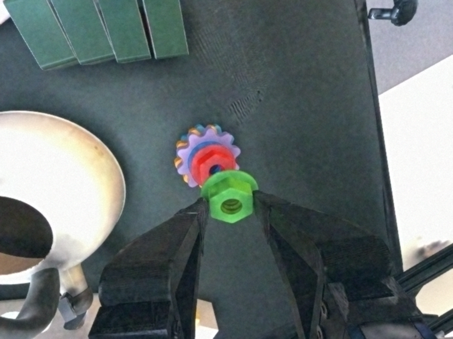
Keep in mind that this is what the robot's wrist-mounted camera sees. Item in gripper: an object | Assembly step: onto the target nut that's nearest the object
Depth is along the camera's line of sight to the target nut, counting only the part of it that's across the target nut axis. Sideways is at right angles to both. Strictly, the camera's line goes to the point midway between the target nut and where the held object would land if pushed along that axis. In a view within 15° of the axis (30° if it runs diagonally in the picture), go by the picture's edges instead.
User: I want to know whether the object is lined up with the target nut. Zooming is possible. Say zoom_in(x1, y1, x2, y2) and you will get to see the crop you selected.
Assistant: zoom_in(180, 140, 290, 250)
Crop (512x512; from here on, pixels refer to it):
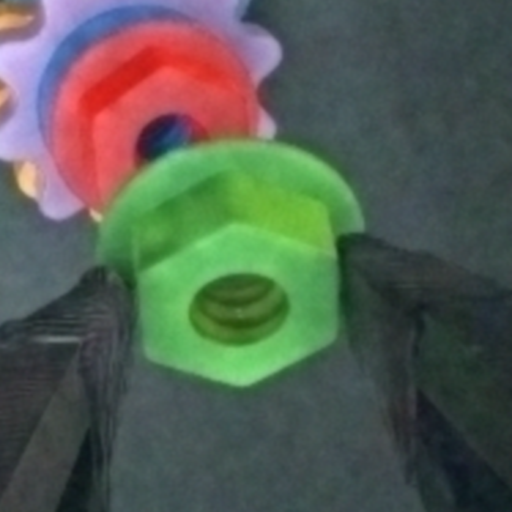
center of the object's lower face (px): (229, 240)
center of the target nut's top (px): (172, 152)
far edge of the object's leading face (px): (285, 322)
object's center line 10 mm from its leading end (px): (236, 293)
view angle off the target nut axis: 26 degrees
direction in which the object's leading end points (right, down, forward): [-0.08, -0.59, 0.81]
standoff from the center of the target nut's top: 30 mm
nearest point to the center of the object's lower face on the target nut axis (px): (226, 239)
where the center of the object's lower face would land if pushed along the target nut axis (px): (175, 153)
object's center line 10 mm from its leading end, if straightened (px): (251, 276)
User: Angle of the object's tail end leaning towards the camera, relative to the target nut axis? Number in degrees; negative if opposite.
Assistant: -8
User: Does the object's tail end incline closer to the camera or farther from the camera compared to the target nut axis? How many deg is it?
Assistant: farther, 8 degrees
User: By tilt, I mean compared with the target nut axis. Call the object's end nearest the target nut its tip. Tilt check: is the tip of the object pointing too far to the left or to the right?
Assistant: right
